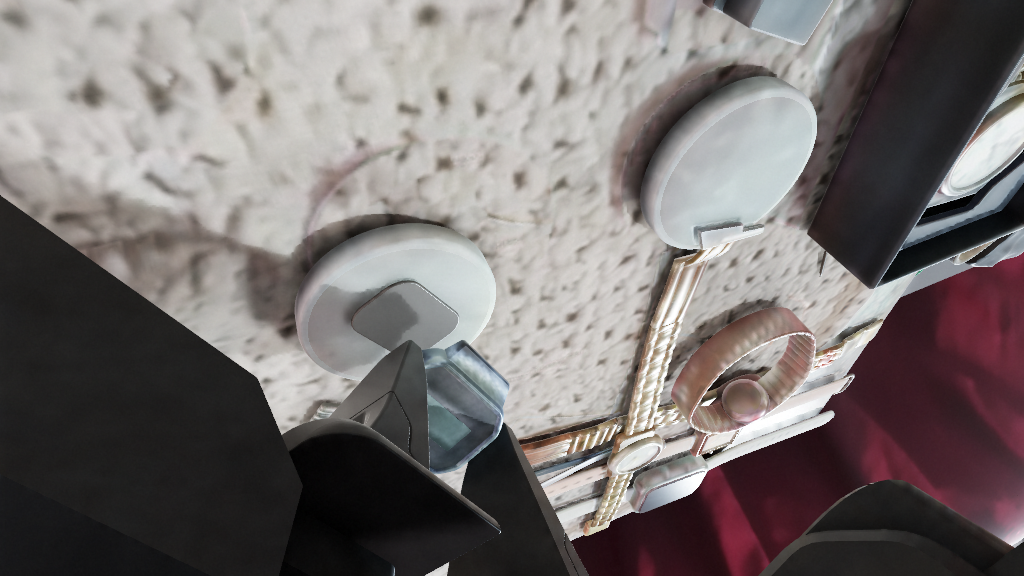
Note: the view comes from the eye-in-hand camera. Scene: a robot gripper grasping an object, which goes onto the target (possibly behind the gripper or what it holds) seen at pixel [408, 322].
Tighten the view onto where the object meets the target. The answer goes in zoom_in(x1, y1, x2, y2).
zoom_in(310, 210, 570, 470)
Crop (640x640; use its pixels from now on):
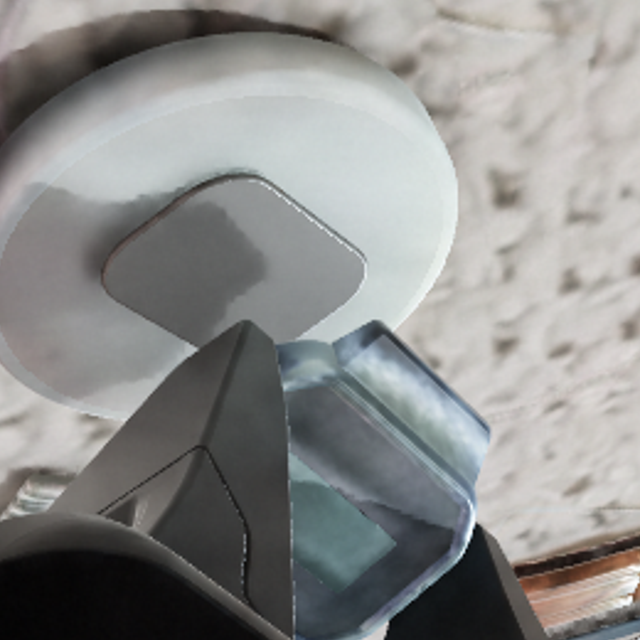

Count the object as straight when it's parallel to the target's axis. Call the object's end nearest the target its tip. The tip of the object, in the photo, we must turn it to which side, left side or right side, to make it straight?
left
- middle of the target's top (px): (242, 277)

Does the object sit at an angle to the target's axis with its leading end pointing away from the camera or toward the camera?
away

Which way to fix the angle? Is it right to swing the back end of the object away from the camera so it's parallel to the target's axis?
yes
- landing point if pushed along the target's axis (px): (258, 339)
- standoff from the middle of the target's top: 20.9 mm
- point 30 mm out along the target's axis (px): (314, 490)
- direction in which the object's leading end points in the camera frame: [-0.28, -0.39, 0.88]
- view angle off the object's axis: 36°

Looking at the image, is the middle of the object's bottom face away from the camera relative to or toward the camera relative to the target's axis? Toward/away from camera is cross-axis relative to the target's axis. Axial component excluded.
away
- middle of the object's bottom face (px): (305, 479)
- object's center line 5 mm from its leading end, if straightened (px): (318, 516)
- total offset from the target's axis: 11.9 mm
